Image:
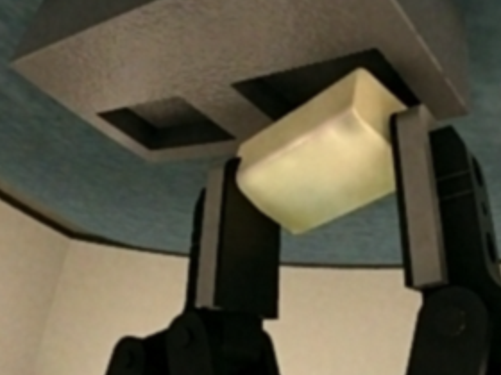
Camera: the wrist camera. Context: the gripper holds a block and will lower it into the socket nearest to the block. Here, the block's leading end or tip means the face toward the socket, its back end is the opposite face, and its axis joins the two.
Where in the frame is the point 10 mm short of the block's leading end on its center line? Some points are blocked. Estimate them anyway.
(326, 164)

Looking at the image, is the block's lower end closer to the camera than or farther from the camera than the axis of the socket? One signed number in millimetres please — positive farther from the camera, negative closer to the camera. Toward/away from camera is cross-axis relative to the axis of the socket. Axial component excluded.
-0.7

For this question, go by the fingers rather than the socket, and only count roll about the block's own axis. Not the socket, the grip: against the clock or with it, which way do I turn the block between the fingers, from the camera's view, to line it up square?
with

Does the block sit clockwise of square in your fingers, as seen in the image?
No

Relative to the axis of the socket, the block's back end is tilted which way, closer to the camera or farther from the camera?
Closer

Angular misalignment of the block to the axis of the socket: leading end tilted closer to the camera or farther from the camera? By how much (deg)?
17.7 degrees farther

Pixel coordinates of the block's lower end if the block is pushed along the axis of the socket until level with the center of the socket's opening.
(336, 96)

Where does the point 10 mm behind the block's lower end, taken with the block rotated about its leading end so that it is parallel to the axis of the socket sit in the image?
(326, 171)

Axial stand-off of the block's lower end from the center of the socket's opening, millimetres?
11.3 mm

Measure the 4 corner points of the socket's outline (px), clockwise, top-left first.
(228, 83), (377, 47), (423, 106), (286, 131)

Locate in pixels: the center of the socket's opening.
(325, 96)

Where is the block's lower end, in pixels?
(331, 134)

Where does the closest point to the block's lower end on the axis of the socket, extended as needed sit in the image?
(319, 134)

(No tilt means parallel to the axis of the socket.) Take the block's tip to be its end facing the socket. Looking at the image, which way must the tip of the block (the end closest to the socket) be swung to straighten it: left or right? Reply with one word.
left

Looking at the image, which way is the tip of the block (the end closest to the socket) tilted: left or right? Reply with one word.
right

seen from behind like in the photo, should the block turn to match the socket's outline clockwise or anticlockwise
clockwise

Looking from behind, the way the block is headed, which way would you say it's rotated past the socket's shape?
Counterclockwise.

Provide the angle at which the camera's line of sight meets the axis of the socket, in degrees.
59.1
